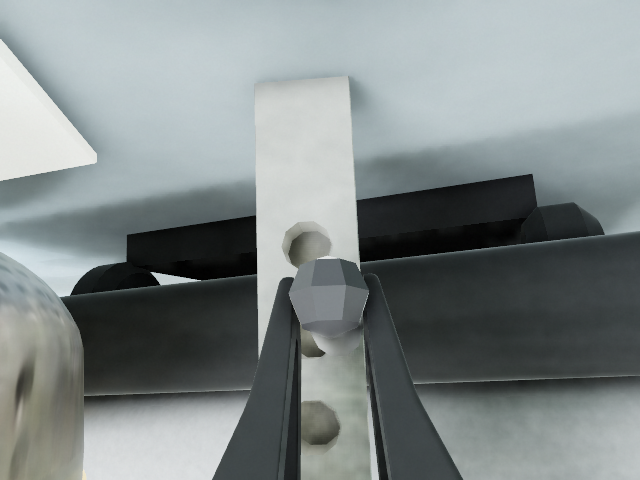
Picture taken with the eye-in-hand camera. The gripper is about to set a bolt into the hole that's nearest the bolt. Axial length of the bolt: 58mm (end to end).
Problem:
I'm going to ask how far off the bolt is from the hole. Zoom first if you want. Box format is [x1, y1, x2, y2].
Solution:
[230, 240, 410, 420]
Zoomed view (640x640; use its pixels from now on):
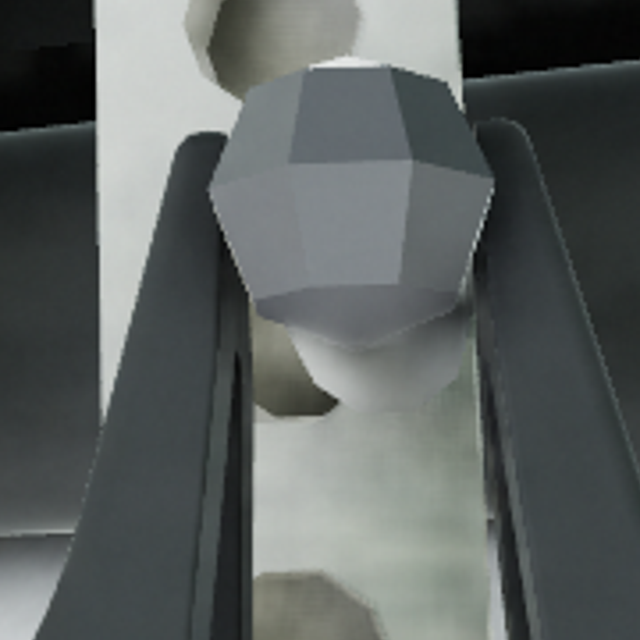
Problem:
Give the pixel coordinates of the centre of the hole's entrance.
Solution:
(283, 331)
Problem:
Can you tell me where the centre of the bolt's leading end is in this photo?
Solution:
(383, 328)
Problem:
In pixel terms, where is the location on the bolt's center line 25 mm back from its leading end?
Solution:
(371, 272)
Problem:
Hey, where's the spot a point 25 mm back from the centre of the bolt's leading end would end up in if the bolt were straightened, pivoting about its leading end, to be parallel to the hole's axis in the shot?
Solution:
(369, 323)
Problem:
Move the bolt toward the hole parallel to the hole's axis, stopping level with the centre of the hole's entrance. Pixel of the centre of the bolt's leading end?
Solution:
(386, 329)
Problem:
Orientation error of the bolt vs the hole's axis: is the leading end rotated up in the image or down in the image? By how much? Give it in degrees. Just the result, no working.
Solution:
9° down
